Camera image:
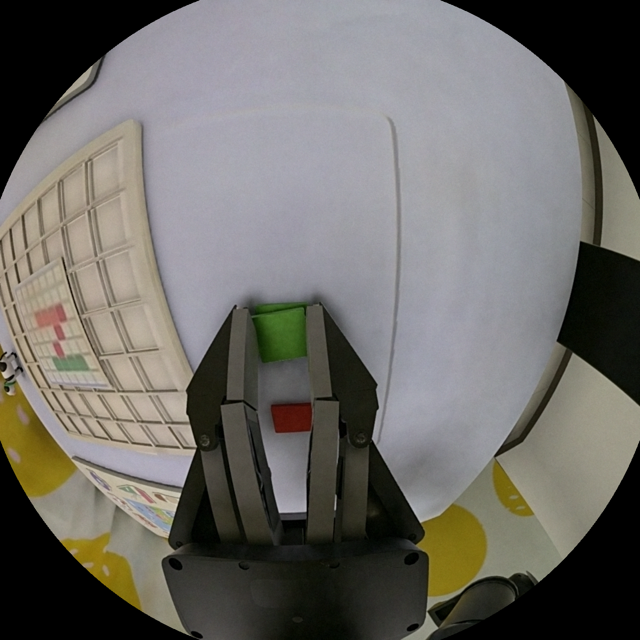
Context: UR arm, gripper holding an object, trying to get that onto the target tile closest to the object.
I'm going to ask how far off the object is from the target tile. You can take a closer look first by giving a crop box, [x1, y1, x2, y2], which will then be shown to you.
[200, 270, 320, 390]
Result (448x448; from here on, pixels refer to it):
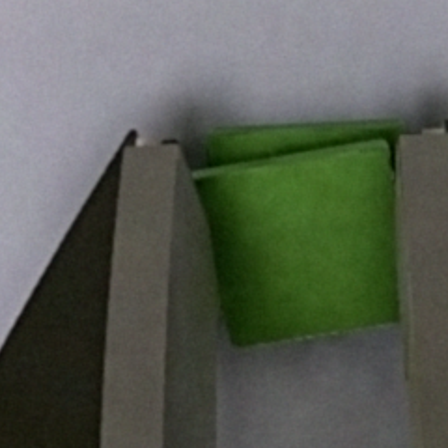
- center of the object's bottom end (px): (305, 243)
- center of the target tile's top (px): (310, 221)
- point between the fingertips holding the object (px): (298, 206)
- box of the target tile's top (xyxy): [203, 124, 410, 309]
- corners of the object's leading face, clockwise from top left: (186, 171), (386, 137), (417, 308), (235, 337)
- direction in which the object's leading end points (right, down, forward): [-0.11, -0.43, 0.90]
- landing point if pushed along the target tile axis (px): (306, 234)
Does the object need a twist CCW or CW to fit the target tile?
It needs a 7.9° twist CW.
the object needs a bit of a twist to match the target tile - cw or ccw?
cw
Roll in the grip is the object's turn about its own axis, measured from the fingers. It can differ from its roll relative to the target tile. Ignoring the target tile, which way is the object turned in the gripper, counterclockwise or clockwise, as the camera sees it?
It's turned counterclockwise in the gripper.
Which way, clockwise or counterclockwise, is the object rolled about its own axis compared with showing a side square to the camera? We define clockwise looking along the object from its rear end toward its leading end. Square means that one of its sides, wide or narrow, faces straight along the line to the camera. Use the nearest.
counterclockwise
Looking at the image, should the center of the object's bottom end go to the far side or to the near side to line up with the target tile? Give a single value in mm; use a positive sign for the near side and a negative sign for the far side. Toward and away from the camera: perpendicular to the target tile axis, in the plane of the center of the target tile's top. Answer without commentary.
2
